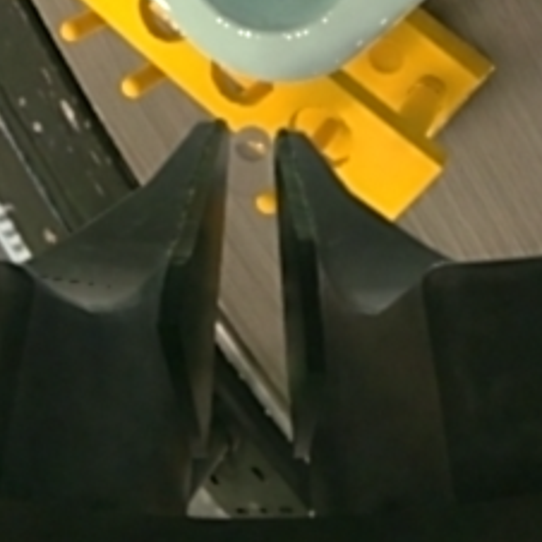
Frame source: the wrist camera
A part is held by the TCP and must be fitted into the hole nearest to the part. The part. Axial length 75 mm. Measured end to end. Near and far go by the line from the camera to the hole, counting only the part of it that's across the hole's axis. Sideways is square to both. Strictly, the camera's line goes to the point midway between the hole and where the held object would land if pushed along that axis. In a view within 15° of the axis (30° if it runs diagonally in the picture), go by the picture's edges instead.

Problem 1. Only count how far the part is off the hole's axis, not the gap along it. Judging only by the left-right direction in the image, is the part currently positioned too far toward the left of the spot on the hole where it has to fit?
Yes
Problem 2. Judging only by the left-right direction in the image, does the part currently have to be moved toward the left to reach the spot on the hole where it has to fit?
No
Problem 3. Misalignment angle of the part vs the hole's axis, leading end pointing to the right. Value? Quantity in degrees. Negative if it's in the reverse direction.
-4
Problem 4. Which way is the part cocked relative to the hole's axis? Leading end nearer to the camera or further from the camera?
Further
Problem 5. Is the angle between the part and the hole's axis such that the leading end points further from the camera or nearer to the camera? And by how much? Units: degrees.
Further, 34 deg
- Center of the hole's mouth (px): [319, 139]
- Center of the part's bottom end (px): [252, 144]
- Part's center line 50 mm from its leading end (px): [250, 157]
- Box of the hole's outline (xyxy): [287, 107, 353, 169]
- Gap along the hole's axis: 18.6 mm
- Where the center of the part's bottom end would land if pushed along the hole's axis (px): [277, 119]
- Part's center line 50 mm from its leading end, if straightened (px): [164, 230]
